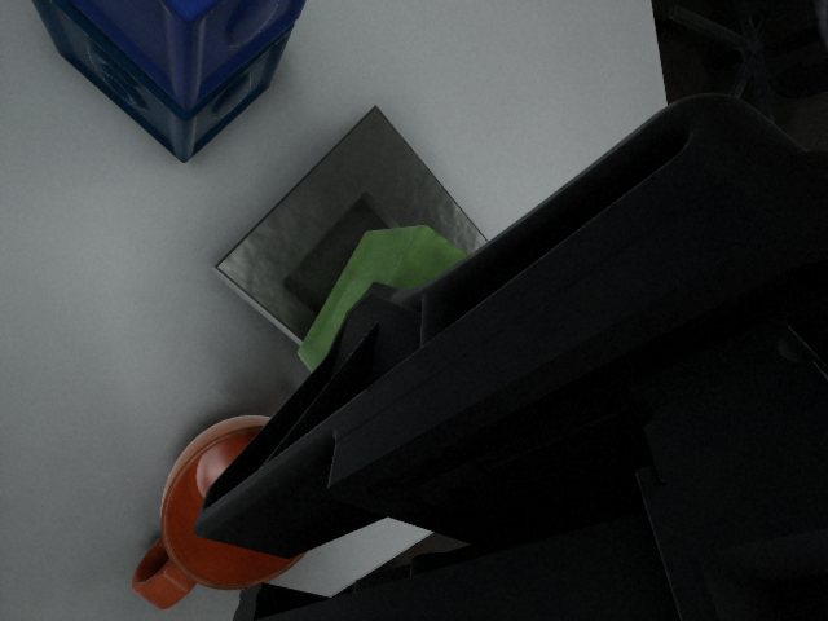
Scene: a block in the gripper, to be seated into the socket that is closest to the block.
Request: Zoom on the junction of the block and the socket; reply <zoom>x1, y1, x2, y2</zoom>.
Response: <zoom>170, 100, 600, 530</zoom>
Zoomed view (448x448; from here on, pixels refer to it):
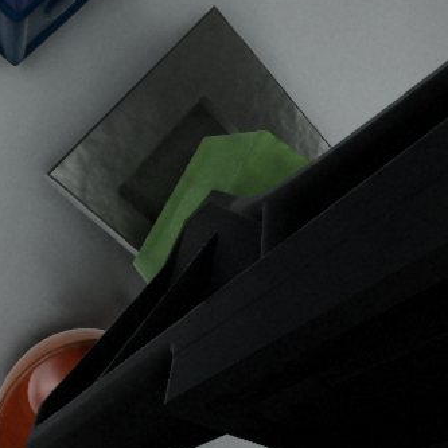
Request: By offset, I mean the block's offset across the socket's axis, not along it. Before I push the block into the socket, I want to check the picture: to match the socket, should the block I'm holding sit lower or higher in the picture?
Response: higher
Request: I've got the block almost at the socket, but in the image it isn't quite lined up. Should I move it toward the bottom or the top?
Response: top
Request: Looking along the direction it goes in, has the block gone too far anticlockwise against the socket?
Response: Yes
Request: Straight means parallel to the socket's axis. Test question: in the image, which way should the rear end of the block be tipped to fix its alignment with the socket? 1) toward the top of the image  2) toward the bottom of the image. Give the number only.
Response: 1
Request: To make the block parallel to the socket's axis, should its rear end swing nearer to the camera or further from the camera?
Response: further
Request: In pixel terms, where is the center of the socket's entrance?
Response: (209, 186)
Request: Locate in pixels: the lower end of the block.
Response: (227, 231)
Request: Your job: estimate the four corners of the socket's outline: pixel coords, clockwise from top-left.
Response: (205, 93), (288, 183), (213, 278), (114, 190)
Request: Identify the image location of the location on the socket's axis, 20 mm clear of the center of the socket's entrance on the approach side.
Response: (229, 185)
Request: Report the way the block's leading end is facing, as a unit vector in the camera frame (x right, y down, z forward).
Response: [-0.41, -0.13, 0.90]
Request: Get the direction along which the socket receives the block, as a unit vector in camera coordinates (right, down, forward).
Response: [-0.47, -0.03, 0.88]
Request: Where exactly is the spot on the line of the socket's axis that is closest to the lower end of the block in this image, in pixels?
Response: (228, 185)
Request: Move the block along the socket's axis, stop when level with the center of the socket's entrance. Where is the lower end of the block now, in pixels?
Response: (208, 229)
